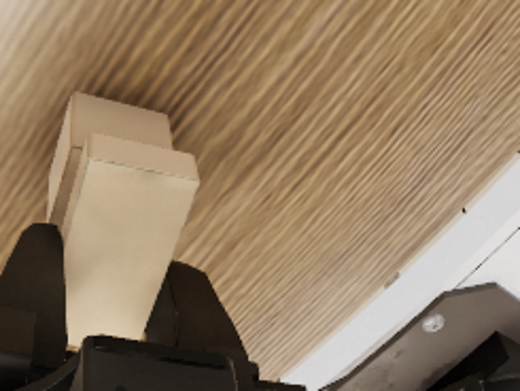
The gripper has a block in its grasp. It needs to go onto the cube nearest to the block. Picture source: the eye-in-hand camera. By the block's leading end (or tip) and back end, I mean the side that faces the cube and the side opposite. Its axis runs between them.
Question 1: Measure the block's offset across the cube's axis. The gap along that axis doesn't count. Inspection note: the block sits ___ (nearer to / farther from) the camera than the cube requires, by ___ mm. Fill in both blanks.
Farther from, 10 mm
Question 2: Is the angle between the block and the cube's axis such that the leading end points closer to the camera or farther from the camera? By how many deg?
5° farther
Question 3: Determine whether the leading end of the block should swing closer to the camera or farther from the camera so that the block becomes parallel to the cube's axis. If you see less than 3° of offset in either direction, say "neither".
Closer
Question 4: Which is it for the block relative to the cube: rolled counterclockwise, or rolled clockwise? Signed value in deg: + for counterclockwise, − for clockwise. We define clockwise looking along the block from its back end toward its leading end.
1
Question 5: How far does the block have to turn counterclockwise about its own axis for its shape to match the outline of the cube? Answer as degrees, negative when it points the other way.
-1
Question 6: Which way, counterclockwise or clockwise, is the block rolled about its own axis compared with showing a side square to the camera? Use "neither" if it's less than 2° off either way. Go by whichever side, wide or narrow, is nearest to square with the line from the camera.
Clockwise
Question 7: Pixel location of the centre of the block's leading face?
(112, 237)
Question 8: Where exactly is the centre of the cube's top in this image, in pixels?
(109, 202)
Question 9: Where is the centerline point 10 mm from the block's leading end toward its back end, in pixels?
(113, 258)
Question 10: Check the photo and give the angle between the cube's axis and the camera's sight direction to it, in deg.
37
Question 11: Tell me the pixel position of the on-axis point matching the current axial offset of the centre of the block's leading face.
(109, 209)
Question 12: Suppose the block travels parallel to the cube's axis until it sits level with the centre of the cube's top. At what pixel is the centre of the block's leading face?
(111, 230)
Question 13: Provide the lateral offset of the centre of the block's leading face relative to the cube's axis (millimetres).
10
